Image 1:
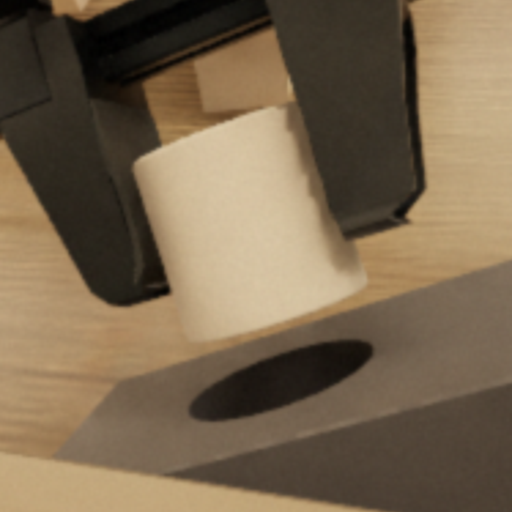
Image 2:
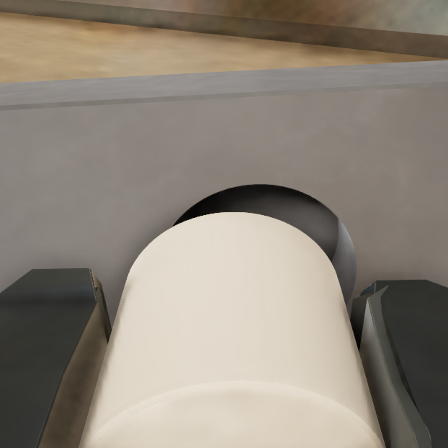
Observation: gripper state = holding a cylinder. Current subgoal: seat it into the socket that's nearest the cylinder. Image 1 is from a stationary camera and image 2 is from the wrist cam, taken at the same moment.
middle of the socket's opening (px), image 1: [278, 378]
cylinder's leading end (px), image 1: [276, 312]
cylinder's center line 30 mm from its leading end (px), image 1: [219, 134]
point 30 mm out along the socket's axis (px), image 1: [217, 212]
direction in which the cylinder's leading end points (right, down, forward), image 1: [0.32, 0.93, 0.15]
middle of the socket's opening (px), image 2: [257, 276]
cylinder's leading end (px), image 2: [233, 303]
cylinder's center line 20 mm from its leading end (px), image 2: [233, 413]
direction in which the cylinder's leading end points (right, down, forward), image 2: [-0.06, -0.46, 0.88]
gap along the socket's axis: 11.5 mm
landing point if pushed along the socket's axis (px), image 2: [232, 265]
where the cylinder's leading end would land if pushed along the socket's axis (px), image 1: [299, 376]

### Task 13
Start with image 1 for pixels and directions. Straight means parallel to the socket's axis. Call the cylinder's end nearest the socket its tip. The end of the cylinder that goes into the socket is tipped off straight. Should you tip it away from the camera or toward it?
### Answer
away

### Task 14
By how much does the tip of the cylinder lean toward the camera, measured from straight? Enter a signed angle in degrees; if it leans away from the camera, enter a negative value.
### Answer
4°

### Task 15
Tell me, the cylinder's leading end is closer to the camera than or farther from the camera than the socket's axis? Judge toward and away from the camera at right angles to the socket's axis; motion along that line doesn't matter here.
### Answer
closer

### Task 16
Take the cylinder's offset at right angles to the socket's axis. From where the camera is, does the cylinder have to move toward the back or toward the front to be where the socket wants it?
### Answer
back

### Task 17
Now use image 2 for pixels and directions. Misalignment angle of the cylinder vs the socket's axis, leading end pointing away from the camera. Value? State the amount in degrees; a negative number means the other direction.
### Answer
-5

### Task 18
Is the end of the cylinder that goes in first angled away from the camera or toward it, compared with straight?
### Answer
toward
